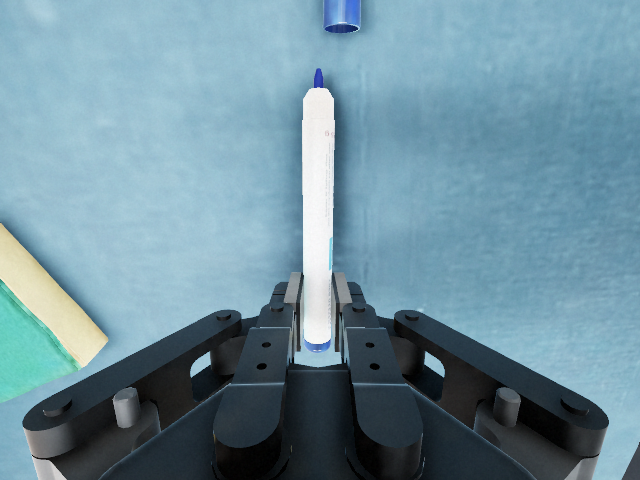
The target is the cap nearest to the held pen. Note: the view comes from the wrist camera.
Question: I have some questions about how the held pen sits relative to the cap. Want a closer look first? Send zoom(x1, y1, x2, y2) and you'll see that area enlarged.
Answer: zoom(210, 0, 390, 180)
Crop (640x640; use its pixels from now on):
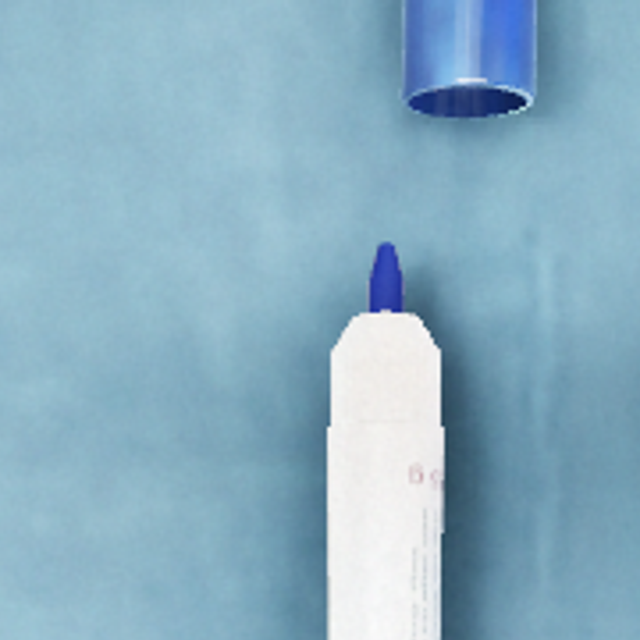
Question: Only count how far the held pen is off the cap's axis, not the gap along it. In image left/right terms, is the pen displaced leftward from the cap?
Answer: Yes
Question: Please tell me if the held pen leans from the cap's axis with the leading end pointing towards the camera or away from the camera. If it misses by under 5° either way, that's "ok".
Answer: Away
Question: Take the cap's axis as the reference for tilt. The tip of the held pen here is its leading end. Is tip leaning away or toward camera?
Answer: away
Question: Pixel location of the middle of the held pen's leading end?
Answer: [386, 245]
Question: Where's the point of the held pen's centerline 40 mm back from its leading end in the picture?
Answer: [385, 594]
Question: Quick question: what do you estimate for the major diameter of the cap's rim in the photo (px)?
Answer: 121 px
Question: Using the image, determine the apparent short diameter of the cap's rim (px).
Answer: 31 px
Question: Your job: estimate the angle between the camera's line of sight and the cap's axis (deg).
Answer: 78°
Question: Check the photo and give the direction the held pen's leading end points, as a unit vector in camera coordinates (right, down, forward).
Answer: [0.01, -0.97, -0.25]
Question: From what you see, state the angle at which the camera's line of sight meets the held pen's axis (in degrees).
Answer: 76°
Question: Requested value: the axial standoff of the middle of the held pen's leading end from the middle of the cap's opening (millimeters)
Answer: 14.5 mm
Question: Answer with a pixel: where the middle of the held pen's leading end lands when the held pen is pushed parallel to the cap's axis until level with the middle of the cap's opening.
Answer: [386, 98]
